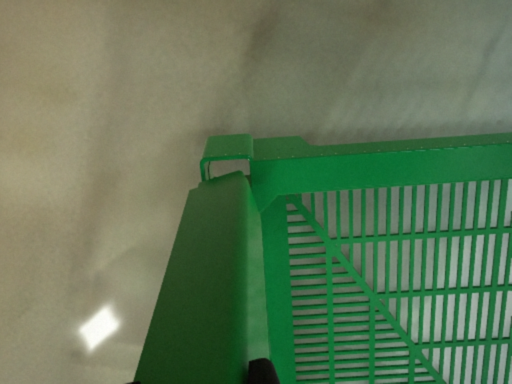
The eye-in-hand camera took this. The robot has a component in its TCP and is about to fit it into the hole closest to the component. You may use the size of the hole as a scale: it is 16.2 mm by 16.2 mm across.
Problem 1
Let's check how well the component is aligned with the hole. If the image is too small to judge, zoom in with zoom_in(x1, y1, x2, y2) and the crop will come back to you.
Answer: zoom_in(150, 70, 340, 260)
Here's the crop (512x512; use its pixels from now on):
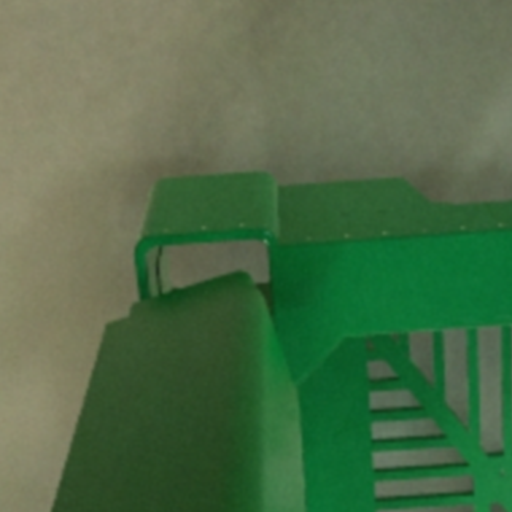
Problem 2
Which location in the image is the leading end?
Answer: [209, 339]
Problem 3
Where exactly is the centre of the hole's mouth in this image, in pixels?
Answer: [211, 300]
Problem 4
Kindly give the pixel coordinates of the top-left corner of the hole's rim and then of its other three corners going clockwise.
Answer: [143, 247], [267, 238], [276, 352], [156, 360]
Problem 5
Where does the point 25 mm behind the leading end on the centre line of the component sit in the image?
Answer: [202, 413]
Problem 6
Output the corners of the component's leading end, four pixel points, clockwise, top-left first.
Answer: [132, 302], [248, 266], [285, 376], [172, 410]
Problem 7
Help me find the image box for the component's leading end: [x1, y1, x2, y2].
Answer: [132, 266, 285, 410]
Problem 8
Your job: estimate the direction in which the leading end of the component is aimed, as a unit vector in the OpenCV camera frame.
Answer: [-0.01, -0.33, 0.95]
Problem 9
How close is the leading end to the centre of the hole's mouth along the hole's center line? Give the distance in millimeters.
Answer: 7.2 mm
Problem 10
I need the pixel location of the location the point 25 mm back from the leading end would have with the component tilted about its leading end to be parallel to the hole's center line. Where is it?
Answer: [200, 426]
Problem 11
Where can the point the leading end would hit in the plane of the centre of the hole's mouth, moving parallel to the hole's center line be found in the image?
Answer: [211, 318]
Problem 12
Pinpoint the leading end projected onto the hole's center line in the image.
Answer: [208, 321]
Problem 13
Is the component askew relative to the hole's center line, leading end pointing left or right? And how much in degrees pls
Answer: 0°
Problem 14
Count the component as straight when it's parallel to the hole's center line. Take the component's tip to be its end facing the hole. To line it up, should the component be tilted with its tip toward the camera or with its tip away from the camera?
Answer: Tilt it 4° with its tip toward the camera.
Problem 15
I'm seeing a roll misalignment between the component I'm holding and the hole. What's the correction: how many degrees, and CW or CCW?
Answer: 14° CW
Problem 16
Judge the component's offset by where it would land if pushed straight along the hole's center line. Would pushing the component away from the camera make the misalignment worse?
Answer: Yes
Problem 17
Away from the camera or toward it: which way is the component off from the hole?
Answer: away
